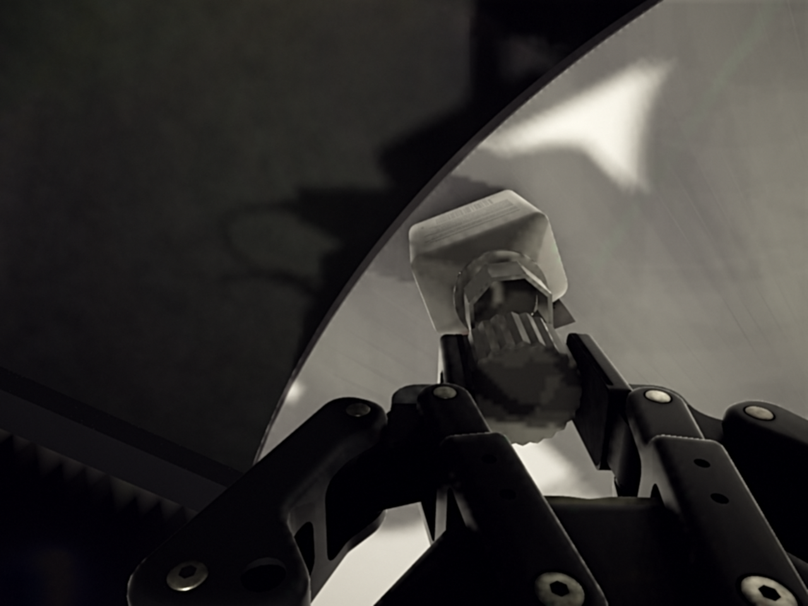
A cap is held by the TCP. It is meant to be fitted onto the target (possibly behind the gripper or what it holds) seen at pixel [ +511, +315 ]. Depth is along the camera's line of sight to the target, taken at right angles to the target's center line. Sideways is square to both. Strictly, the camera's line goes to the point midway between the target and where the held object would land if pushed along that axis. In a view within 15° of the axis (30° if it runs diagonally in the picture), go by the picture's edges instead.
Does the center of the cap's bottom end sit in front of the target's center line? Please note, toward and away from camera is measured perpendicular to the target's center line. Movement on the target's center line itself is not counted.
No
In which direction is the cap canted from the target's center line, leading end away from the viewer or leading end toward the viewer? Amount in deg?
4 degrees toward
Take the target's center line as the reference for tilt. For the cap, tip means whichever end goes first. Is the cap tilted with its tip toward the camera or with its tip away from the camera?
It's tilted 4° with its tip toward the camera.
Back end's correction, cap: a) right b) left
a
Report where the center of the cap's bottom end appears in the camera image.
(511, 363)
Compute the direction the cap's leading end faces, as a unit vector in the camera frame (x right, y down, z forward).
[0.00, -0.38, 0.92]
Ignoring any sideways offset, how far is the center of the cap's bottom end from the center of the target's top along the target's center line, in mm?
12 mm
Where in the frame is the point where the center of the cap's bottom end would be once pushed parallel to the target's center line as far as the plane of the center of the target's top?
(504, 346)
